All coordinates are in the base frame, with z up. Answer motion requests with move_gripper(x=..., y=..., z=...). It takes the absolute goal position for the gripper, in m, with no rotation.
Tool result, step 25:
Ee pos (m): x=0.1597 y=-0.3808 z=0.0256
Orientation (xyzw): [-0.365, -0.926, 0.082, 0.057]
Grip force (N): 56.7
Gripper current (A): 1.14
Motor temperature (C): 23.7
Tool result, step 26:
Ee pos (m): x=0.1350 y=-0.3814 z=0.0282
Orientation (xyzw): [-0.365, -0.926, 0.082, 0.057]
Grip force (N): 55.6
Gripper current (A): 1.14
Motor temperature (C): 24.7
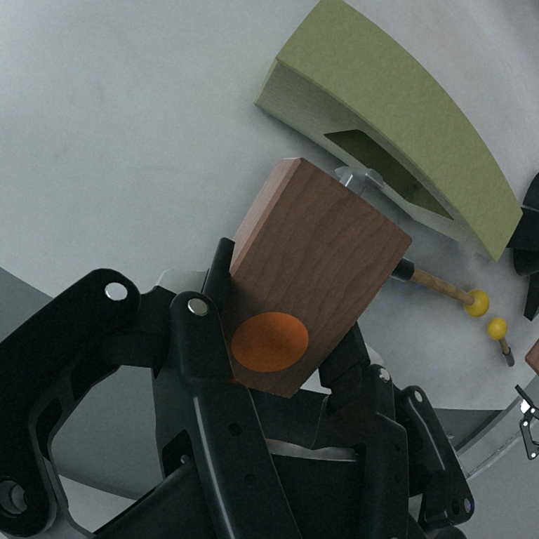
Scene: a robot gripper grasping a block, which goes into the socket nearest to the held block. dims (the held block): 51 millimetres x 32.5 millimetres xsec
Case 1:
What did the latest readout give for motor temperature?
24.7 C
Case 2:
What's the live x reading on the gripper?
0.1350 m
